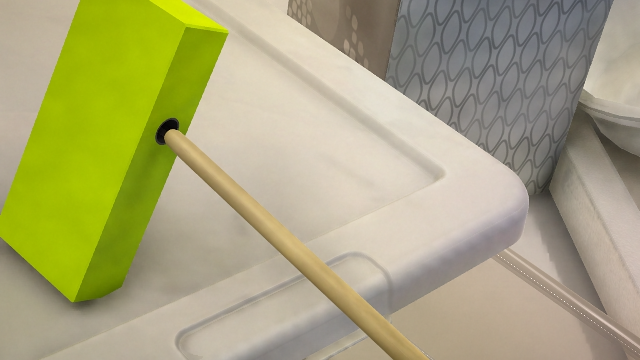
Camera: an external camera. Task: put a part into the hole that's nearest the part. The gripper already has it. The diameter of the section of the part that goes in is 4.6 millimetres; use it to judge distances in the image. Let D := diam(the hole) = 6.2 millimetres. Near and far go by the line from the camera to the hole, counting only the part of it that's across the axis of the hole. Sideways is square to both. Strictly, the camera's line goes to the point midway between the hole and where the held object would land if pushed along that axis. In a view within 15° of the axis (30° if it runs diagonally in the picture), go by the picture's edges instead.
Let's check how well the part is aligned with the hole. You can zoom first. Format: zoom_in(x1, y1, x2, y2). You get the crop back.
zoom_in(120, 80, 250, 210)
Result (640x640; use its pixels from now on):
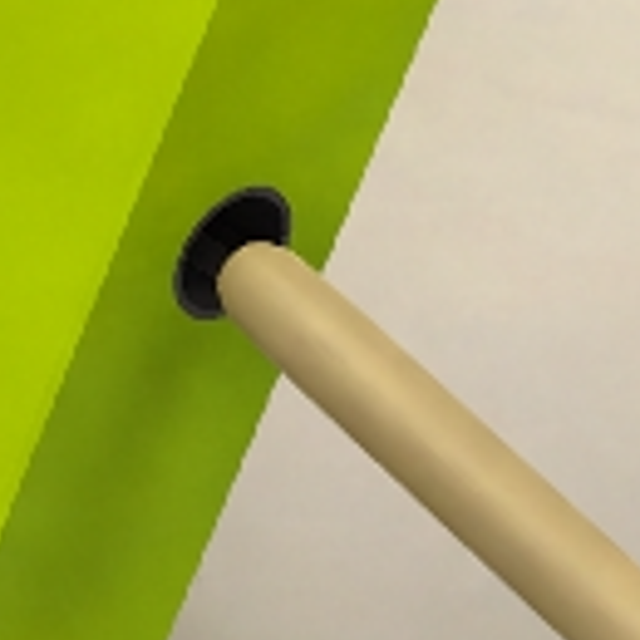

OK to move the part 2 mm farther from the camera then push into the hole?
Not yet. Tilt the part's back end 5.5° up in the image, pivoting on its leading end. Then make that move, and push it straight in.

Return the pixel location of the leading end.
(244, 270)

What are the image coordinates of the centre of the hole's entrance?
(233, 253)

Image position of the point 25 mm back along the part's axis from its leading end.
(592, 594)

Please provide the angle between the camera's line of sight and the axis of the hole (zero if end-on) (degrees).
53.7°

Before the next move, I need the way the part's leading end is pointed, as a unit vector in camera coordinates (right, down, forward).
[-0.68, -0.59, 0.44]

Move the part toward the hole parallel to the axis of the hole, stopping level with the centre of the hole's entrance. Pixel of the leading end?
(204, 240)

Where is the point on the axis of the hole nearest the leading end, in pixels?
(273, 282)
